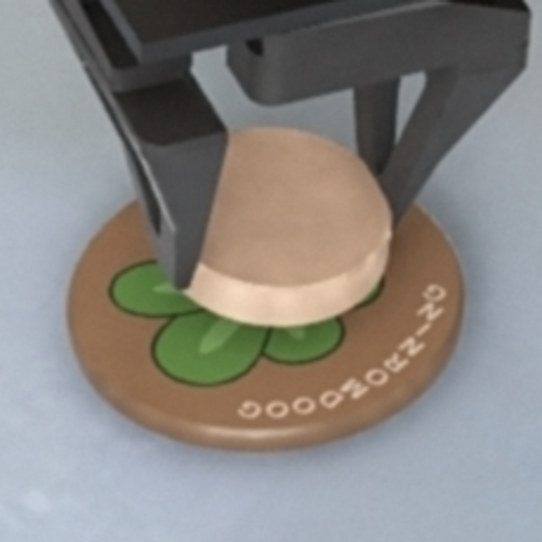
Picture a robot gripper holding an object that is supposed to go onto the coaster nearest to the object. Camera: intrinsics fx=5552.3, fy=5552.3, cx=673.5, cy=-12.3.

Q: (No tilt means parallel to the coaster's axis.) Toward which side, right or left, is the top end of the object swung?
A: right

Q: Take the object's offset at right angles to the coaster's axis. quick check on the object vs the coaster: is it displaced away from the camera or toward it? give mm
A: away from the camera, 10 mm

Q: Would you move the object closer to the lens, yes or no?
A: Yes

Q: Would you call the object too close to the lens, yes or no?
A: No

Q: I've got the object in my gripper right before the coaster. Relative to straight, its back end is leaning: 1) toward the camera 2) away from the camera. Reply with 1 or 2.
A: 1

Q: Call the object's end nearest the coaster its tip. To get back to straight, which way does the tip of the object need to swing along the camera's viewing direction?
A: Toward the camera

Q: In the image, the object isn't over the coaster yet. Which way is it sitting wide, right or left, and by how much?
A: Right, 2 mm

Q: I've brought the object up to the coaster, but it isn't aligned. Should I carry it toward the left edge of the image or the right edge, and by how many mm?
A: The left edge, 2 mm

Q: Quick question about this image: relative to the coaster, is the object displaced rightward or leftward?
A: It's displaced rightward.
